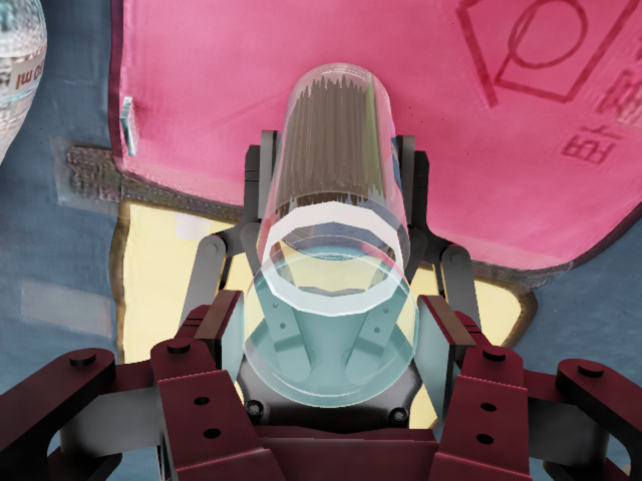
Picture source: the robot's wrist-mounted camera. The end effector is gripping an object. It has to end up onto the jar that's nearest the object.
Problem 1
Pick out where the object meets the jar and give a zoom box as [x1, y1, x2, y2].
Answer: [230, 190, 500, 460]
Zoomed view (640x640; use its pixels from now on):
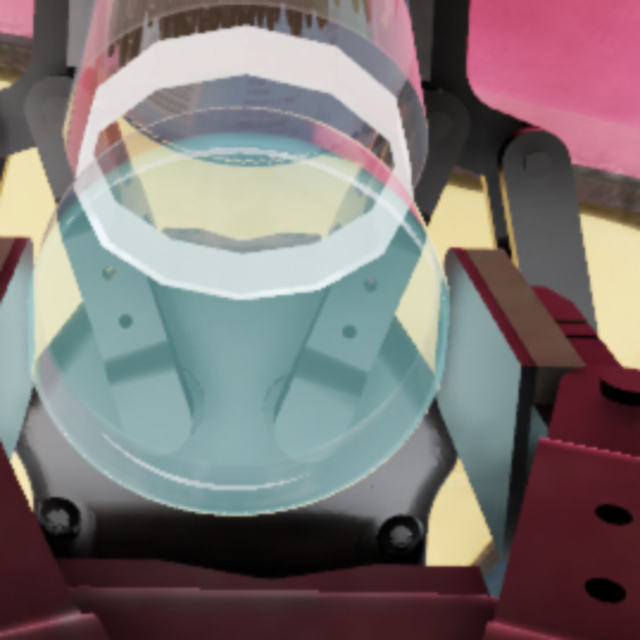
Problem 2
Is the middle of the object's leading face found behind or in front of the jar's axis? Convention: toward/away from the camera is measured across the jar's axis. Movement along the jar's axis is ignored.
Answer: Behind
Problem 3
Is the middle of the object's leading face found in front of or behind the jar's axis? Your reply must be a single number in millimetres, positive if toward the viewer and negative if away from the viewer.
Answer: -4.2
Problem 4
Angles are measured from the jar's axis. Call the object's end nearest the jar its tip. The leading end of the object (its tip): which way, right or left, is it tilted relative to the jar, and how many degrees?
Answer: Left, 2°
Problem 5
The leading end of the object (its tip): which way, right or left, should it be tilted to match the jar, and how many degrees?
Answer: Right, 2°
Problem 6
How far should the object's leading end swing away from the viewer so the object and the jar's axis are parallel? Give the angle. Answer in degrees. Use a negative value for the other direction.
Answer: -24
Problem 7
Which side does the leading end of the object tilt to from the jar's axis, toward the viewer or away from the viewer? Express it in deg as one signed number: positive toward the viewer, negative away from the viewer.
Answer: -24
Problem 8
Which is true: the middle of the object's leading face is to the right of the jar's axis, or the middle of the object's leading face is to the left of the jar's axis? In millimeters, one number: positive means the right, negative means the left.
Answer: -0.3
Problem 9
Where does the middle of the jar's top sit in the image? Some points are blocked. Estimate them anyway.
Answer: [242, 195]
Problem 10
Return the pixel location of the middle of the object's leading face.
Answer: [235, 295]
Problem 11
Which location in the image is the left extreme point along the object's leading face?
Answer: [35, 289]
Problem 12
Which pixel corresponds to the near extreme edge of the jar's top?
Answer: [248, 67]
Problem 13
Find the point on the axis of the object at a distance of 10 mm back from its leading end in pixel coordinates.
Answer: [237, 331]
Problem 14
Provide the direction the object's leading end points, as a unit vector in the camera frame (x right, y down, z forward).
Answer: [-0.01, -0.32, 0.95]
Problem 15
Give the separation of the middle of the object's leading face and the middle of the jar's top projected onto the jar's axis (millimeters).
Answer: 14.8
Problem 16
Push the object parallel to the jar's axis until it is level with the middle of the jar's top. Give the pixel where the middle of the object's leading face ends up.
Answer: [239, 214]
